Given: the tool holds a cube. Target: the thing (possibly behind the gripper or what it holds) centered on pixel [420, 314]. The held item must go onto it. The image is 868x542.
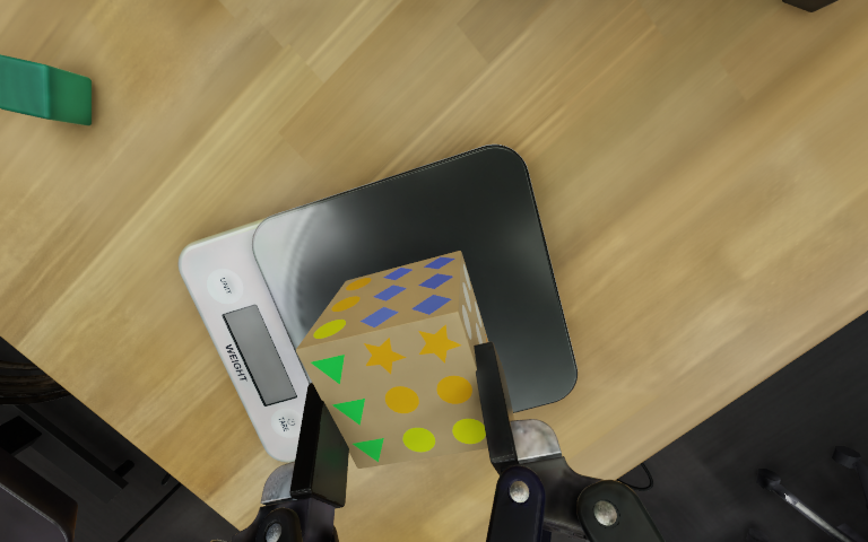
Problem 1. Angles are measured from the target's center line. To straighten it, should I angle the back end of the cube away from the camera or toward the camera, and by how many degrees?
Toward the camera, 10 degrees

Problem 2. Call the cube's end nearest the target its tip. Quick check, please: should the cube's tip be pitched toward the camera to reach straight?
No

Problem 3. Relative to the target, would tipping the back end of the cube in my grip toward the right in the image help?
Yes

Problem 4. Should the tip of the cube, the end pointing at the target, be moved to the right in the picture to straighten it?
No

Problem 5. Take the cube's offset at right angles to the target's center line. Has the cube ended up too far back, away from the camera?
No

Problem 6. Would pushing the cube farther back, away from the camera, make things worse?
No
